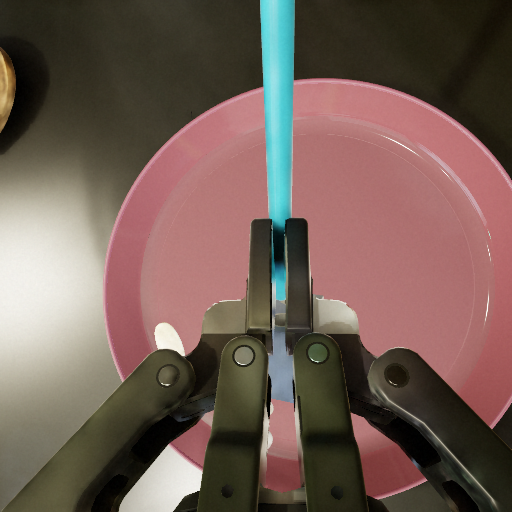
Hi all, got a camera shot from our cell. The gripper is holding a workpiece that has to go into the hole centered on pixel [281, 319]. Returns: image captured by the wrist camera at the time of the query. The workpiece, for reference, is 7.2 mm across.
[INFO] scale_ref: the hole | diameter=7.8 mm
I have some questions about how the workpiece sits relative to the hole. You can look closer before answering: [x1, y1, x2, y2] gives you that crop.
[210, 220, 350, 360]
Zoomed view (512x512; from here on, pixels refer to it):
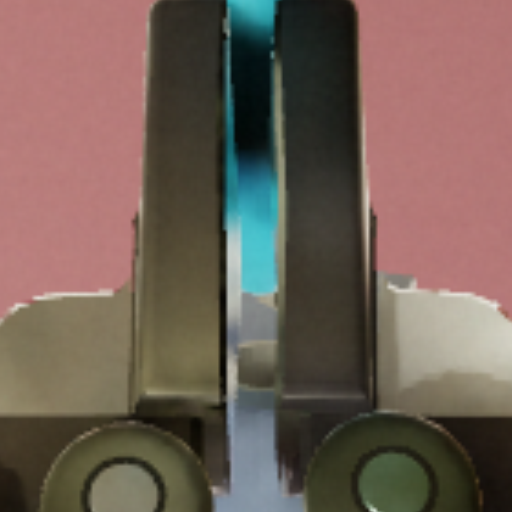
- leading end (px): (260, 271)
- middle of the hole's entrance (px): (262, 365)
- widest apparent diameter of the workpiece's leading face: 68 px
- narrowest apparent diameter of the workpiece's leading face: 55 px
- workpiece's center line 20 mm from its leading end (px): (258, 146)
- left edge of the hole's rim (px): (224, 365)
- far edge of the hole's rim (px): (262, 344)
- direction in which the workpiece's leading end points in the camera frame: [0.05, 0.67, 0.74]
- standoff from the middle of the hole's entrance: 7.5 mm
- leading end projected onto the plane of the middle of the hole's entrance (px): (261, 331)
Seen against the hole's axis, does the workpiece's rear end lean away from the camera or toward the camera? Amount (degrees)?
22 deg toward
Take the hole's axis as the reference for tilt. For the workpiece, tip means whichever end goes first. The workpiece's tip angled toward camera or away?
away
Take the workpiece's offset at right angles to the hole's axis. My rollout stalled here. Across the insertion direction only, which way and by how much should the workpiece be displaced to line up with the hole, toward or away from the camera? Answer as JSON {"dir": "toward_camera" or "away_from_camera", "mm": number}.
{"dir": "toward_camera", "mm": 6.4}
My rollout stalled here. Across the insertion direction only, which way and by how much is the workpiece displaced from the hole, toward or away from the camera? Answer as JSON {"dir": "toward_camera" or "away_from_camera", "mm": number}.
{"dir": "away_from_camera", "mm": 6.4}
